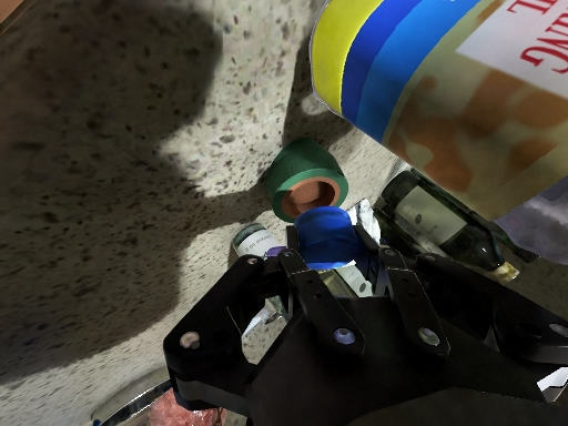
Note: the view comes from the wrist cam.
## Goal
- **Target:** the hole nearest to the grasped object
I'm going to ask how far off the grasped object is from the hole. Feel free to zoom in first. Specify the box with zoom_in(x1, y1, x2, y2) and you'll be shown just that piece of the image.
zoom_in(220, 120, 390, 290)
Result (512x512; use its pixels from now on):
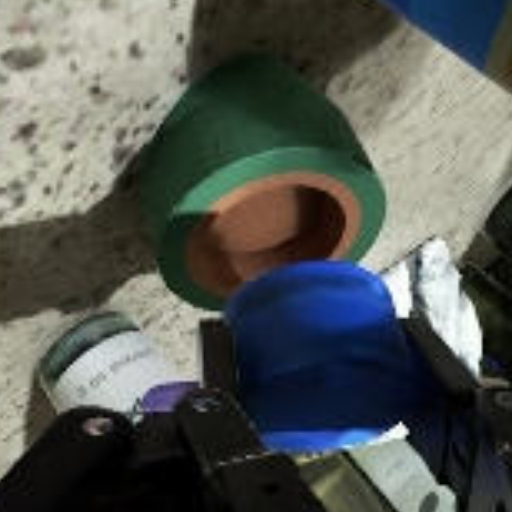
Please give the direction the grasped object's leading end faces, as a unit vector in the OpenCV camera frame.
[-0.06, -0.78, 0.62]
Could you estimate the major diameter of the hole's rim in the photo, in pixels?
151
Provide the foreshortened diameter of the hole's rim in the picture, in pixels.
96
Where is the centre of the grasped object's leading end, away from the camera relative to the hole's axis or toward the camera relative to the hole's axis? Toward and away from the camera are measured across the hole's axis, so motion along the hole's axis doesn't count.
Toward
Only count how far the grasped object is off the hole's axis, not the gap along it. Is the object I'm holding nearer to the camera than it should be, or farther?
It's nearer than it should be.
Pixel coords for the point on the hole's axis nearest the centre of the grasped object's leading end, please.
(309, 336)
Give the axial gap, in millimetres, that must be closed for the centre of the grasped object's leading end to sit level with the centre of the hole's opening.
33 mm
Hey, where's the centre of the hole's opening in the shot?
(273, 241)
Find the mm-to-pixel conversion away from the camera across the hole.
2.2
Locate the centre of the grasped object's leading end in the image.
(304, 313)
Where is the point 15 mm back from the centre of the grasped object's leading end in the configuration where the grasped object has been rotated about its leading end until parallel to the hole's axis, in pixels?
(324, 365)
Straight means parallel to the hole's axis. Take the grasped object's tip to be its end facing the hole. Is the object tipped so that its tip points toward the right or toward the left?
Its tip points toward the right.
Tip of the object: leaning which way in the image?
Right
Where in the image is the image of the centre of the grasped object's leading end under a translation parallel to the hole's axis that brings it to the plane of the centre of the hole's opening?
(267, 216)
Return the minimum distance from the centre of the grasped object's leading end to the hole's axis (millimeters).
11
